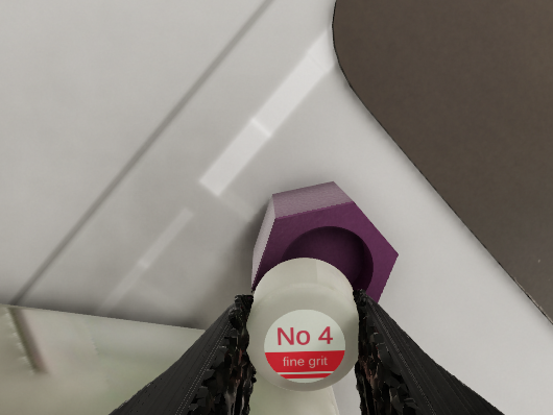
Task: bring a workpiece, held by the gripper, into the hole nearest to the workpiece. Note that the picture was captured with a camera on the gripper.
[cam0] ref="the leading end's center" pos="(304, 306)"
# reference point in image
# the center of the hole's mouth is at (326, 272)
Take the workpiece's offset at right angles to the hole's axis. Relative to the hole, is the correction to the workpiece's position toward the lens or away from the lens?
Toward the lens
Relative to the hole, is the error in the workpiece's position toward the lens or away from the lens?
Away from the lens
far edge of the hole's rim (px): (338, 312)
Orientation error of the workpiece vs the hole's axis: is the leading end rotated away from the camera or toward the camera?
away
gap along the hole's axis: 14.1 mm
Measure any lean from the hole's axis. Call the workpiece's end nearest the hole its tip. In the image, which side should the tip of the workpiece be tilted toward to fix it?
Left
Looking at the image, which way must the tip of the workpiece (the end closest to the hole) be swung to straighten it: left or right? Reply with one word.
left
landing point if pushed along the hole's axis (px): (299, 283)
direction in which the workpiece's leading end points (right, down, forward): [-0.02, -0.19, 0.98]
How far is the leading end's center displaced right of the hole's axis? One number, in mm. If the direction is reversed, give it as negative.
-9.9
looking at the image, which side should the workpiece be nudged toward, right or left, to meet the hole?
right
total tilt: 8 deg
